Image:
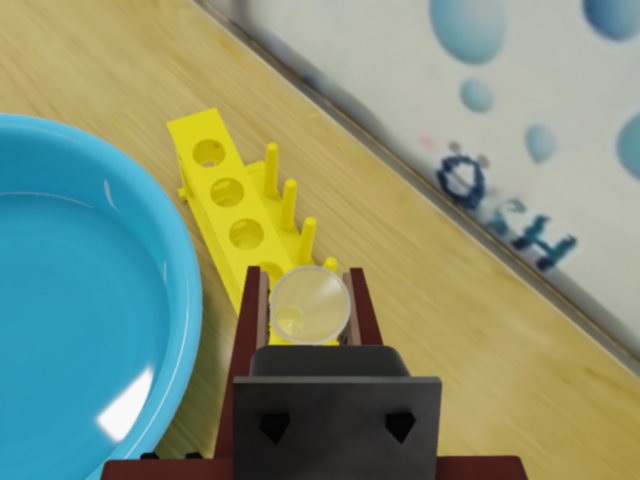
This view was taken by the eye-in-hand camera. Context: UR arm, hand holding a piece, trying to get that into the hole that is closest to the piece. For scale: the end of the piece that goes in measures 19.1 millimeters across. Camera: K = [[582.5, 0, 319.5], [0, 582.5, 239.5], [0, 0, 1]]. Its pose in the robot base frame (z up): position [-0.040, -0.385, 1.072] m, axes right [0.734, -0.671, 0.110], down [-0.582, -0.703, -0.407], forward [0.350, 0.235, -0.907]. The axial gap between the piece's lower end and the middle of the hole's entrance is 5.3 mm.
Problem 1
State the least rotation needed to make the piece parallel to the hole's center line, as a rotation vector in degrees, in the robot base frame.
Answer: [-10, 11, 0]
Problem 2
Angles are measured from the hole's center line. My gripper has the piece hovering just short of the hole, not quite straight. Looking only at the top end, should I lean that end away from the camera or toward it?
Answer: Away from the camera.
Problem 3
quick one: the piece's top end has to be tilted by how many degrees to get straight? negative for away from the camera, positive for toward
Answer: -15.0°
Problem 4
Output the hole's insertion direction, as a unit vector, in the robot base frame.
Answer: [0.00, 0.00, -1.00]
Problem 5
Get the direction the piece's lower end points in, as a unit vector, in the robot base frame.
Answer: [0.19, 0.17, -0.97]
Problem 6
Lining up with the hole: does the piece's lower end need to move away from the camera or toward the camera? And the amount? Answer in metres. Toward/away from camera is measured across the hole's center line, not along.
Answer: 0.000 m
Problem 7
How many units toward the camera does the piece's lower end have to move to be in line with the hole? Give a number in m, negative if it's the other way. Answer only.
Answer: 0.000
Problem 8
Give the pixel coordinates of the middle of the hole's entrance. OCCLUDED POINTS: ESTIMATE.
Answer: [288, 325]
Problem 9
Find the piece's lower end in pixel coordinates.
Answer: [288, 322]
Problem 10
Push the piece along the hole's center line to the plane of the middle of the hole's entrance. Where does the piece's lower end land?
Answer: [288, 325]
